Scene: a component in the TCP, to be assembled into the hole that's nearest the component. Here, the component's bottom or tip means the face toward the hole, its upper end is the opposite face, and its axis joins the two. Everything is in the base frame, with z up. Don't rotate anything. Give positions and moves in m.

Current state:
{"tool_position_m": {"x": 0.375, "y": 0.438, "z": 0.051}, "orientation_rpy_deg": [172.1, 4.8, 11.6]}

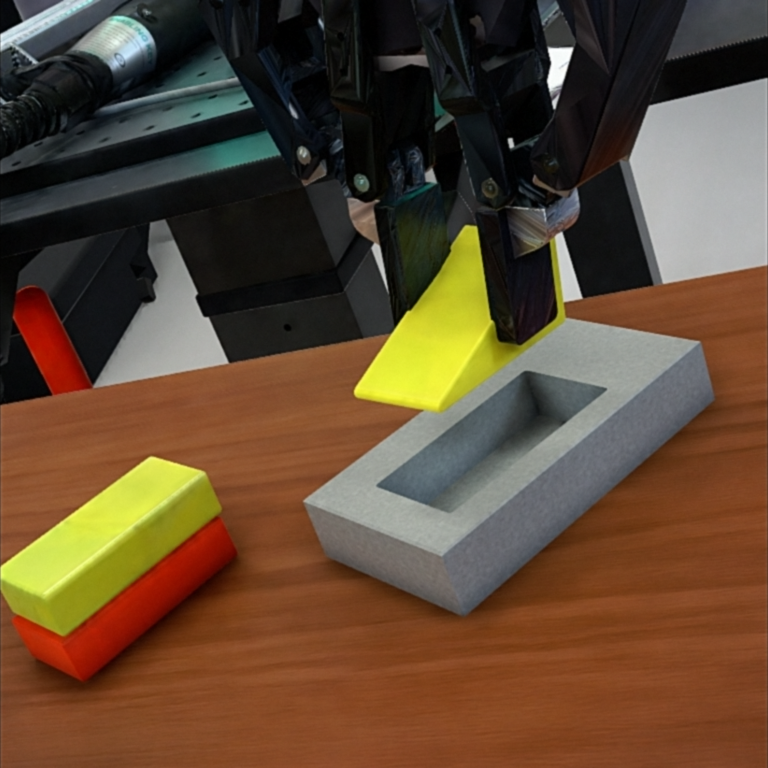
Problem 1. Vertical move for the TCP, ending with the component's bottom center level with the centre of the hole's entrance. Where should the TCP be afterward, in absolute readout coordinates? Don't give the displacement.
{"x": 0.375, "y": 0.438, "z": 0.025}
